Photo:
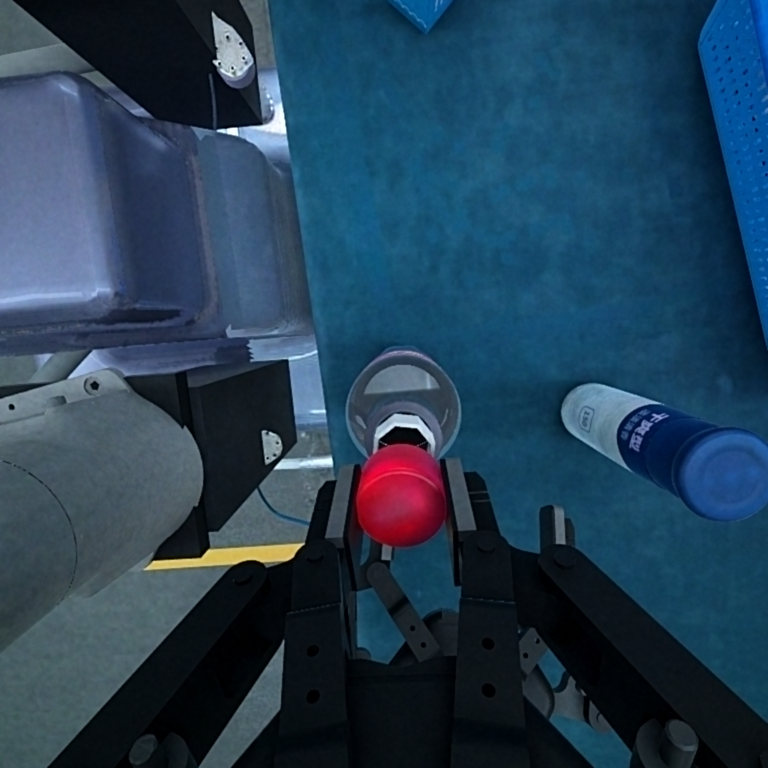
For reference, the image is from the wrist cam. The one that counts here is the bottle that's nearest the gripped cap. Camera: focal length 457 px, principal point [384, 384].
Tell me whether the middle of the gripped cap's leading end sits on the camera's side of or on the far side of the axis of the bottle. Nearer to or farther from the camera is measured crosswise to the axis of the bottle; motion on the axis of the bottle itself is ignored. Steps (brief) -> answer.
Leading end at [401, 482], bottle at [403, 452]
Gap along the axis ≈ 6.9 mm
Pushed straight on, it lands at [401, 475]
Its miss has a component of 23.0 px away from the camera
Scale that way ≈ 2.57 px/mm
Offset = 23.0 / 2.57 = 8.9 mm
Answer: far side
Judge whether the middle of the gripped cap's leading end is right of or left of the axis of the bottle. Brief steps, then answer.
Leading end at [401, 482], bottle at [403, 452]
Gap along the axis ≈ 6.9 mm
Pushed straight on, it lands at [401, 475]
Its miss has a component of 1.7 px left
Scale that way ≈ 2.66 px/mm
Offset = 1.7 / 2.66 = 0.6 mm
Answer: left
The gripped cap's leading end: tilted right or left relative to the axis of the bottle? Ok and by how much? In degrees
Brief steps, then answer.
Leading end at [401, 482]
10 mm back along its center line: [401, 496]
If it were straight, that would be at [401, 492]
The difference has a component of 0.5 px left
At about 2.93 px/mm, that's 0.5 / 2.93 = 0.2 mm
Its tail end leans asin(0.2 / 10) = 1° that way, so its leading end points right
Answer: 1° right
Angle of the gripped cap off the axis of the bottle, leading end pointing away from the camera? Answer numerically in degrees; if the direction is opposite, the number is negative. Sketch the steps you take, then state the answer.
Leading end at [401, 482]
10 mm back along its center line: [401, 496]
If it were straight, that would be at [401, 492]
The difference has a component of 3.8 px away from the camera
At about 2.81 px/mm, that's 3.8 / 2.81 = 1.4 mm
Its tail end leans asin(1.4 / 10) = 8° that way, so its leading end points towards the camera
Answer: -8
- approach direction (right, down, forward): [0.04, -0.13, 0.99]
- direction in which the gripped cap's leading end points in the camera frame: [0.05, -0.26, 0.96]
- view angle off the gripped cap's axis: 27°
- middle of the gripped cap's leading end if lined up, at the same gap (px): [403, 458]
